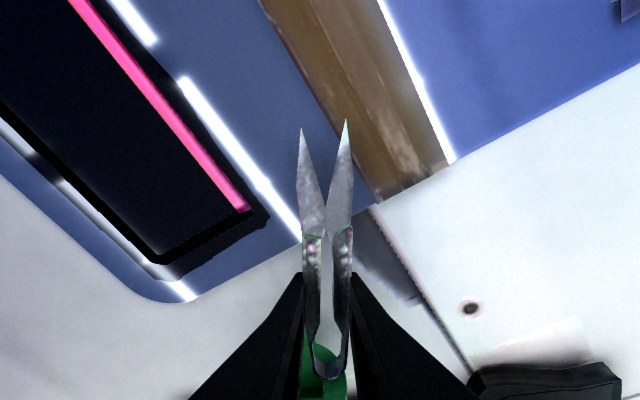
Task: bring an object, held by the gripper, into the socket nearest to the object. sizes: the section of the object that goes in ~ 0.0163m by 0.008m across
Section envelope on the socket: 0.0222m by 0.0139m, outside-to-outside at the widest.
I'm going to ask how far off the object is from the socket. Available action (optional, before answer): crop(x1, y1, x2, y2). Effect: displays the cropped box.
crop(240, 180, 460, 400)
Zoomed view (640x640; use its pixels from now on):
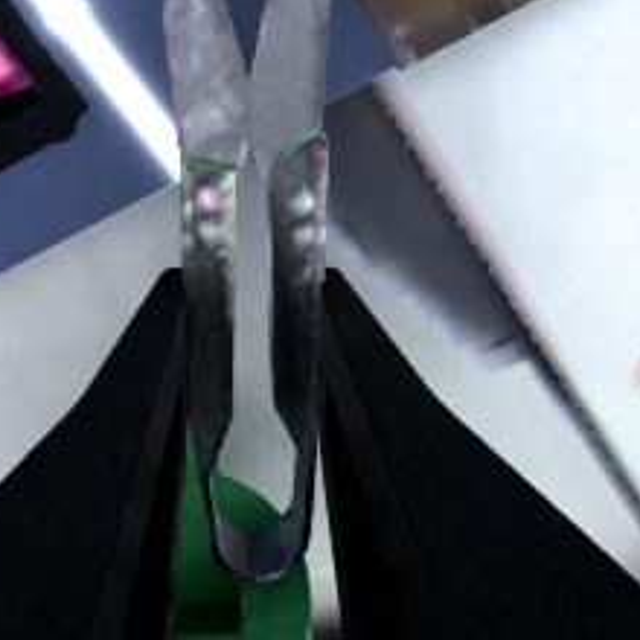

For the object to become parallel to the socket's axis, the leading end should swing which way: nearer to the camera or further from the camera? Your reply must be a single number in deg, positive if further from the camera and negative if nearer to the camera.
4

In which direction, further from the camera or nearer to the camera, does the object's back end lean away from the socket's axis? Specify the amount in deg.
4° further

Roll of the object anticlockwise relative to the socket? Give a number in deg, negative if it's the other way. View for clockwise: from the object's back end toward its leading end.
6

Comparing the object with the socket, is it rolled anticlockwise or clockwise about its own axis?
Anticlockwise

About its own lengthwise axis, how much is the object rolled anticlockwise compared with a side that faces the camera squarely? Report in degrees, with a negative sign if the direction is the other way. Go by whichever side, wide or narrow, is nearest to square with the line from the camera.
8

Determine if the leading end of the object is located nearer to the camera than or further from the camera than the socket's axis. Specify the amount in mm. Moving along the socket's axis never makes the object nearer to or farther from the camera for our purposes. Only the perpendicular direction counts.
0.9 mm nearer

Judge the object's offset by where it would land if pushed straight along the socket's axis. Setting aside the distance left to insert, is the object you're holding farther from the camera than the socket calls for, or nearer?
Nearer
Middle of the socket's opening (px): x=173, y=588
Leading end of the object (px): x=258, y=558
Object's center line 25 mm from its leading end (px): x=257, y=433
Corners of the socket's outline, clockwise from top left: x=111, y=546, x=241, y=546, x=242, y=635, x=97, y=635
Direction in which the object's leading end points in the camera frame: [0.02, 0.95, 0.31]
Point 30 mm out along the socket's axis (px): x=165, y=455
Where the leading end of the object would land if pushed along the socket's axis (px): x=257, y=589
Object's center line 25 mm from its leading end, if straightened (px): x=259, y=444
